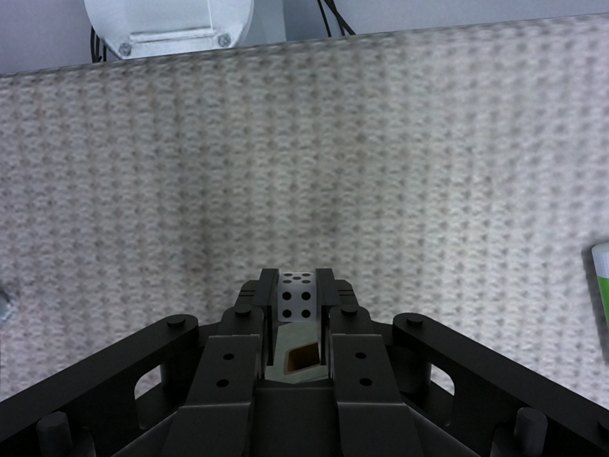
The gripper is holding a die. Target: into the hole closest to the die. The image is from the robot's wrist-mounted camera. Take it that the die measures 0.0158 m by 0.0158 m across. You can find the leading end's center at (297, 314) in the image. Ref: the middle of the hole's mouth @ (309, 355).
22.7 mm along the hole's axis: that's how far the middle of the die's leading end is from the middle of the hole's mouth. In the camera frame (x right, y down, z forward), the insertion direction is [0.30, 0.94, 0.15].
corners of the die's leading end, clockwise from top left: (279, 305), (315, 305), (316, 323), (276, 323)
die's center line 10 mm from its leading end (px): (297, 291)
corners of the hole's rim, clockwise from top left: (289, 350), (329, 338), (331, 359), (286, 373)
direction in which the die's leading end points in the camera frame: [0.00, 0.97, 0.24]
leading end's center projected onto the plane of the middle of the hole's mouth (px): (313, 363)
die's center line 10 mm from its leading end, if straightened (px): (289, 291)
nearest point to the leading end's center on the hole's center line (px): (293, 308)
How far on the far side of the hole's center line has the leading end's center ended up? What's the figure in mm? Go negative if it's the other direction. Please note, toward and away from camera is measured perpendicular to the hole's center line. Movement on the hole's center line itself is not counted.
-8.4
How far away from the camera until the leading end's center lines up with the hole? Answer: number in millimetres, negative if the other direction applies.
8.4
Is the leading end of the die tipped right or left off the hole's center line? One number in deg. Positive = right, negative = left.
-16.5
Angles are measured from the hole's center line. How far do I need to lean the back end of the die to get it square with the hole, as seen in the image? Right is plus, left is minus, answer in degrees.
-16.5°
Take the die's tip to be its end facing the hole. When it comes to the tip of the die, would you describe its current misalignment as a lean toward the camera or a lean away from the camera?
Away
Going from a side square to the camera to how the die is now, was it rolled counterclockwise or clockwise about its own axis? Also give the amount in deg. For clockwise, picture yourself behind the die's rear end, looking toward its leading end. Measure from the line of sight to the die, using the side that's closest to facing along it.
clockwise, 1.7°
